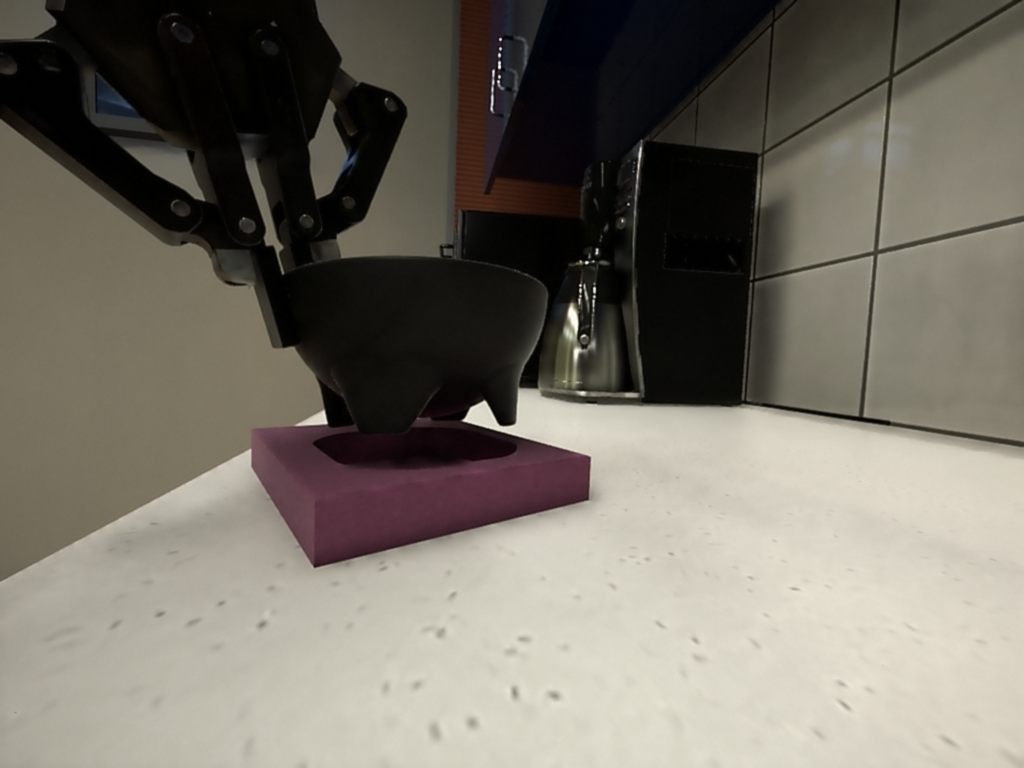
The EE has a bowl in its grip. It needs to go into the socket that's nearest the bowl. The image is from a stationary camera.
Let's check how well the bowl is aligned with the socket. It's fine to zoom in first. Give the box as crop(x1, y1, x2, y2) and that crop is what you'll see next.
crop(190, 190, 580, 580)
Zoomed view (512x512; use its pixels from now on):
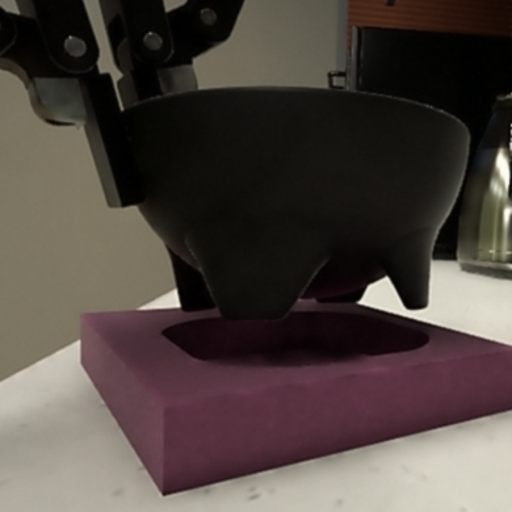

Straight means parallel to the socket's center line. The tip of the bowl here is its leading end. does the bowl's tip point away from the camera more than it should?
no

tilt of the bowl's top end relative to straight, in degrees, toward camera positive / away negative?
-6°

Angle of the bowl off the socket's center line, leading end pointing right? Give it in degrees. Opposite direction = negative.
2

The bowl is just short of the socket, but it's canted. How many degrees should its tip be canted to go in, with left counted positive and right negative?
+2°

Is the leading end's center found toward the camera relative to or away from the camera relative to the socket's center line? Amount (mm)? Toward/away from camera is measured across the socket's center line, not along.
Can't tell exactly from this view: probably between 0.0 mm and 10.0 mm away. A closer look or another angle would help.

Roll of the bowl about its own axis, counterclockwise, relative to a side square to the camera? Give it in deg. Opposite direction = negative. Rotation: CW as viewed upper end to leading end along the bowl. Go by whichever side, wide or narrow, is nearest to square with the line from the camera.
24
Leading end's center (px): (304, 310)
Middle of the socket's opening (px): (298, 332)
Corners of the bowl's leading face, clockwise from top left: (172, 310), (346, 301), (447, 308), (235, 324)
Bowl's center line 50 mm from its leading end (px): (302, 172)
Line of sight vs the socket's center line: 78°
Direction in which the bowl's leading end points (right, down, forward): [0.02, 1.00, -0.02]
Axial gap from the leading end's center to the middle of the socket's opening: 7.8 mm
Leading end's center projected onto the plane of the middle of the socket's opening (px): (303, 331)
